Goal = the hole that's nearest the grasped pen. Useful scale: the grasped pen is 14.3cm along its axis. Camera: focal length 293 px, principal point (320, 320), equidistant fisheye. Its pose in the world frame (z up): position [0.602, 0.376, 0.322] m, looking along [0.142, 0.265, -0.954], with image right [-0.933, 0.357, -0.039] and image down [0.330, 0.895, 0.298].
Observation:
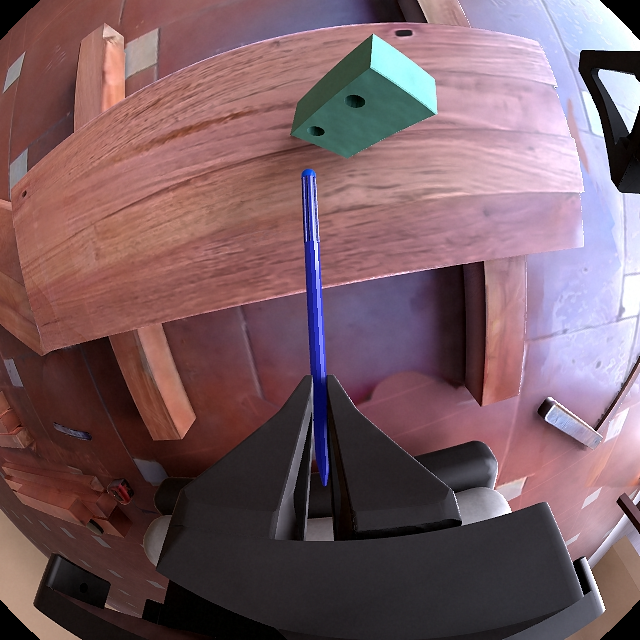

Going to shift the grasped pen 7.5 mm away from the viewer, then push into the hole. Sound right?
Not yet. Tilt the grasped pen's back end 10° to the left and 7° away from the viewer, pivoting on its leading end. Then make that move, and guide it straight in.
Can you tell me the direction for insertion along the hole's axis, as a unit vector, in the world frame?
[-0.45, -0.85, -0.28]
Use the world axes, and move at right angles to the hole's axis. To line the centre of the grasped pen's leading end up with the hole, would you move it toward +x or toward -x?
+x
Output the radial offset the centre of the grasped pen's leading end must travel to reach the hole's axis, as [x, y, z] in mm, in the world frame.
[1.4, 1.6, -7.2]
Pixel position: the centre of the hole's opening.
(315, 131)
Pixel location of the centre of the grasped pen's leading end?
(308, 171)
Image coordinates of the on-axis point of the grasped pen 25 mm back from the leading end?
(310, 218)
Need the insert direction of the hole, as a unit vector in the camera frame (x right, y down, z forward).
[0.13, -0.99, -0.03]
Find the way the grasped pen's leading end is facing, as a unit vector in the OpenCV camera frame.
[-0.05, -1.00, 0.08]
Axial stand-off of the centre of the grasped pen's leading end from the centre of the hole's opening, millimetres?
29.8 mm
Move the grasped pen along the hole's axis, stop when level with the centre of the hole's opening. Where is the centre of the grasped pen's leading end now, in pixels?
(316, 123)
